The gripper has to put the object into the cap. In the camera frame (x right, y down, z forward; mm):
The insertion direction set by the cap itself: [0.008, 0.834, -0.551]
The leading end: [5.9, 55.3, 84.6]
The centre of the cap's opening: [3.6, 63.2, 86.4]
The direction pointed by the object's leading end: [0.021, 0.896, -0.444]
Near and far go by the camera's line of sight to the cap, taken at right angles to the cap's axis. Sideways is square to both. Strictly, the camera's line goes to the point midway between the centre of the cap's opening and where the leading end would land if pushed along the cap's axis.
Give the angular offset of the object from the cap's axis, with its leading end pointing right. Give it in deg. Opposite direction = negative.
0
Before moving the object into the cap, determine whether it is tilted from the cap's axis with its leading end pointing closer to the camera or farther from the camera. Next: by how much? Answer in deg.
Farther, 7°
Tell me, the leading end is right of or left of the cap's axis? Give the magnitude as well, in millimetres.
Right, 2.5 mm
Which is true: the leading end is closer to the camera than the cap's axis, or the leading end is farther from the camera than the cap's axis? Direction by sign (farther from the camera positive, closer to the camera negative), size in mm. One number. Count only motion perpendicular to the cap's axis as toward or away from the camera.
-5.8
